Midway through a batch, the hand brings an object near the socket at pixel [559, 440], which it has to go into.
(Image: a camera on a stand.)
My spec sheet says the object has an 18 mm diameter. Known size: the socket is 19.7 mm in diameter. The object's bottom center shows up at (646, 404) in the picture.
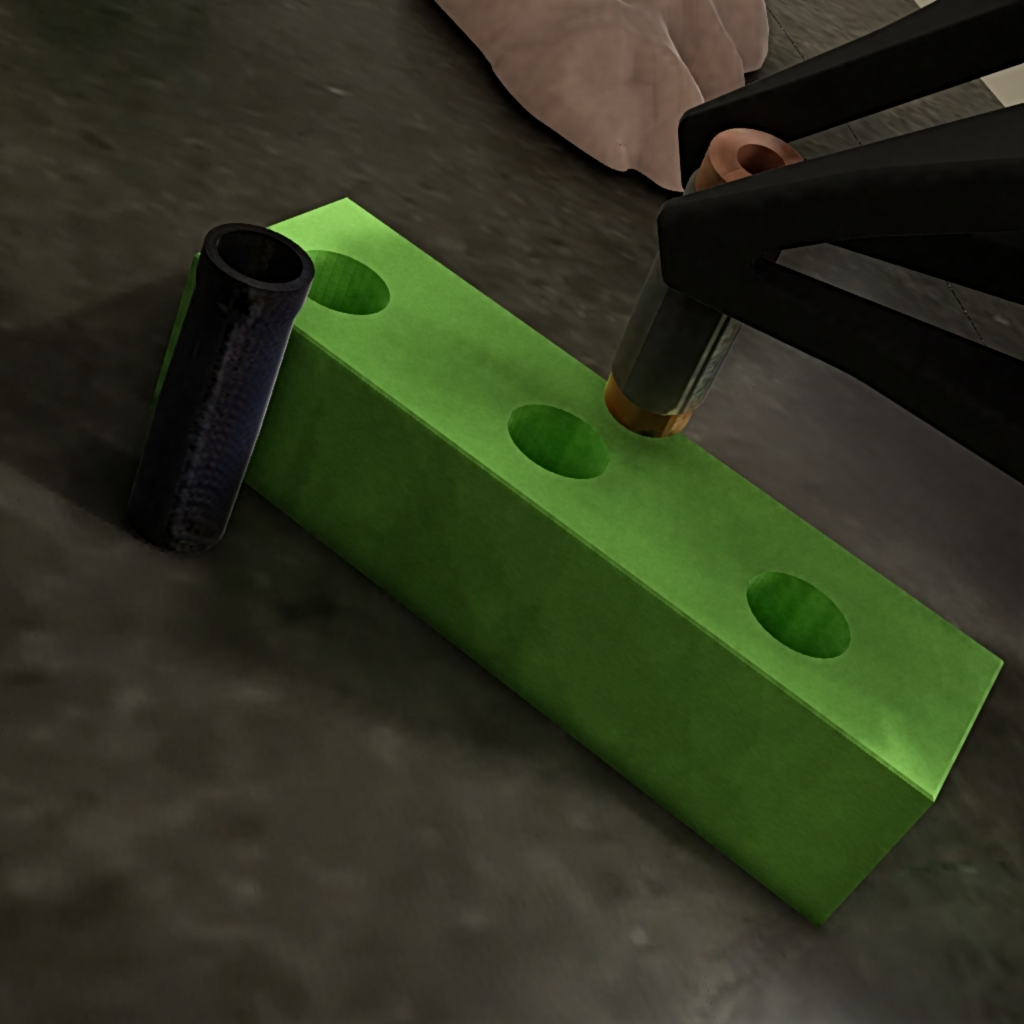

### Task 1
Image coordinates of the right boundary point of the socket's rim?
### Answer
(608, 467)

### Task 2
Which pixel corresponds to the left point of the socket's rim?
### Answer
(510, 414)

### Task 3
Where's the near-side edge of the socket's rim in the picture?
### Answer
(543, 468)

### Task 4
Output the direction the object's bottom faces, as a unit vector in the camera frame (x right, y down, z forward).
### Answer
[-0.23, 0.58, 0.78]

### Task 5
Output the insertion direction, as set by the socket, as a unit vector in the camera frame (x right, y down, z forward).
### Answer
[-0.37, 0.71, 0.60]

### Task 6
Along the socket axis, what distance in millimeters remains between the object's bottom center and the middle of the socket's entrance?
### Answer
6.0 mm

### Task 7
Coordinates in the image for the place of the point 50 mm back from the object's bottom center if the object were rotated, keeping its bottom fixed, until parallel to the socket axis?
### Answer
(776, 171)

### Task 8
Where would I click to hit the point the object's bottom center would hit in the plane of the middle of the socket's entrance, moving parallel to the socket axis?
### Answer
(632, 428)

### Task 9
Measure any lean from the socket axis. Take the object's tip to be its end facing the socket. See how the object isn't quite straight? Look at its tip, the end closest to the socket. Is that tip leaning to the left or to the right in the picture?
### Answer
Right

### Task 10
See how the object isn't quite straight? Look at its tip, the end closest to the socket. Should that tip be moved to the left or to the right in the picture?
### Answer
Left

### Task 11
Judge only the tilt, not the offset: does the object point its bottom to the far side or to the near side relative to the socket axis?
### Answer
far side

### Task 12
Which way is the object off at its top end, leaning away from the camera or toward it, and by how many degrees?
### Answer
Toward the camera, 14.8°

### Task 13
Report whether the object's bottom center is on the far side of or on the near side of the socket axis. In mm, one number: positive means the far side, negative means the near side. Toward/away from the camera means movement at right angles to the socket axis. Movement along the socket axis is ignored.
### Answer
15.3
